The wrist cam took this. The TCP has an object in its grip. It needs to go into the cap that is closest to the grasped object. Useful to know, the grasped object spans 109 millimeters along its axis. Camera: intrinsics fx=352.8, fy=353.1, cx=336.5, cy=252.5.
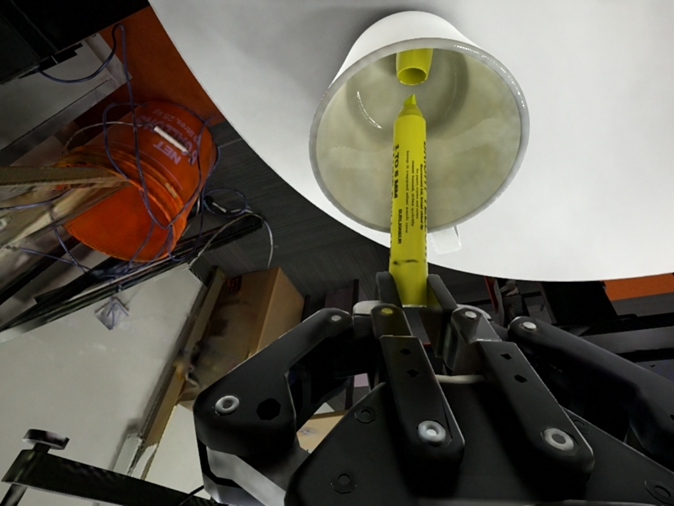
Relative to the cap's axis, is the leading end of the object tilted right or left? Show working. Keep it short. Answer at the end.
Leading end at (410, 95)
50 mm back along its center line: (409, 186)
If it were straight, that would be at (401, 188)
The difference has a component of 7.9 px right
At about 2.02 px/mm, that's 7.9 / 2.02 = 3.9 mm
Its tail end leans asin(3.9 / 50) = 4° that way, so its leading end points left
Answer: left

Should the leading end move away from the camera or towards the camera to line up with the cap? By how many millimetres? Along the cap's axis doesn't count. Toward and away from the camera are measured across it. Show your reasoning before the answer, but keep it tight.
Leading end at (410, 95), cap at (412, 76)
Gap along the axis ≈ 11.8 mm
Pushed straight in, it lands at (412, 74)
Its miss has a component of 2.3 px towards the camera
Scale that way ≈ 1.15 px/mm
Offset = 2.3 / 1.15 = 2.0 mm
Answer: away, 2.0 mm

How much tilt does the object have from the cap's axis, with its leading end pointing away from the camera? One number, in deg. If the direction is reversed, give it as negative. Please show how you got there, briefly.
Leading end at (410, 95)
50 mm back along its center line: (409, 186)
If it were straight, that would be at (401, 188)
The difference has a component of 2.4 px towards the camera
At about 0.58 px/mm, that's 2.4 / 0.58 = 4.1 mm
Its tail end leans asin(4.1 / 50) = 5° that way, so its leading end points away from the camera
Answer: 5
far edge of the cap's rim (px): (411, 84)
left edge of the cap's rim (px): (398, 76)
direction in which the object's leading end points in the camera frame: [0.05, -0.98, 0.18]
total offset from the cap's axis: 2.0 mm
